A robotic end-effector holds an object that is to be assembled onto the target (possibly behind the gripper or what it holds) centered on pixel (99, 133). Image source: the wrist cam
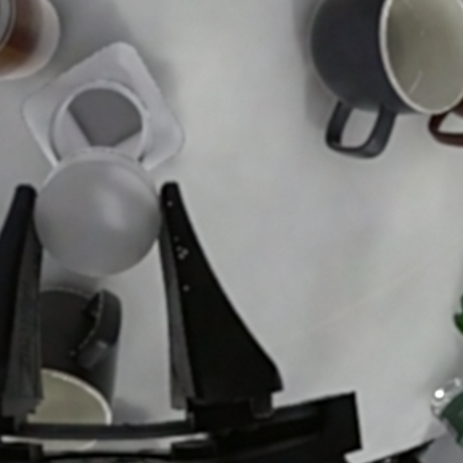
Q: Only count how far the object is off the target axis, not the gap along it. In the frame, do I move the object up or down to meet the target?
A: up

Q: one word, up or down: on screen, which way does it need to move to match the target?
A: up
